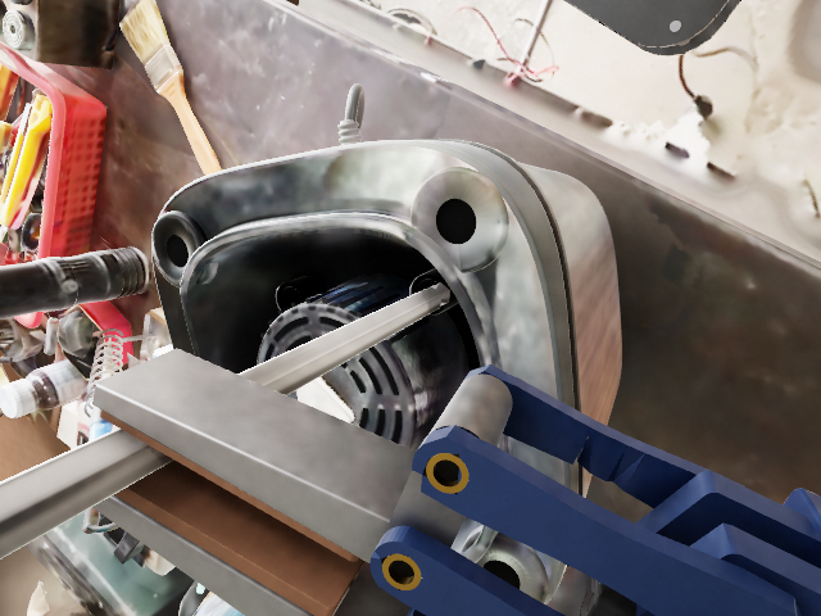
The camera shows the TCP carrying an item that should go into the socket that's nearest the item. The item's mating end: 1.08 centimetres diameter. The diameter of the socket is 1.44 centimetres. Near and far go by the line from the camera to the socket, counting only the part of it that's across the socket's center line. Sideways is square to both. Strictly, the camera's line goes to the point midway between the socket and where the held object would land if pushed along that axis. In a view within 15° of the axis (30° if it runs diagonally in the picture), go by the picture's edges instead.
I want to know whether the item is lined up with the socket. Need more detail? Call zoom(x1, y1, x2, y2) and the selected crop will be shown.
zoom(350, 220, 490, 360)
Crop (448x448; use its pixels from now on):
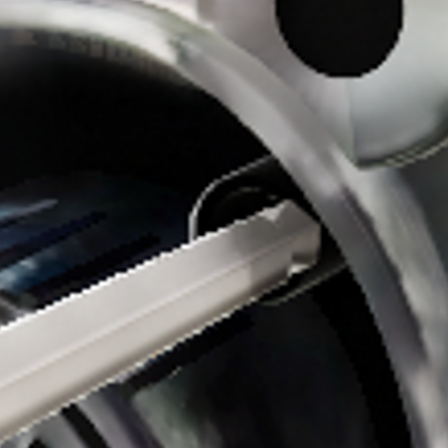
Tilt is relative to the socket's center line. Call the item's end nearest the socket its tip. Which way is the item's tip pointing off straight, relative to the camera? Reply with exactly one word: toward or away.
away
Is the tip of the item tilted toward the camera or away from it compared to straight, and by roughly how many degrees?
Away from the camera, 7.8°
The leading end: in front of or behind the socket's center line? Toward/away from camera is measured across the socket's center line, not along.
in front
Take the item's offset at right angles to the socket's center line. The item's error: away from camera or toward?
Toward the camera.
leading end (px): (295, 234)
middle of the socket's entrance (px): (250, 240)
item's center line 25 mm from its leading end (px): (231, 266)
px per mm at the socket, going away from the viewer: 6.0
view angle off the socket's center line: 30.8°
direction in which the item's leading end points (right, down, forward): [0.38, -0.19, 0.91]
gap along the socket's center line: 1.7 mm
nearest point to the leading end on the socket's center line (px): (245, 243)
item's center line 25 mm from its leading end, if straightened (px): (211, 277)
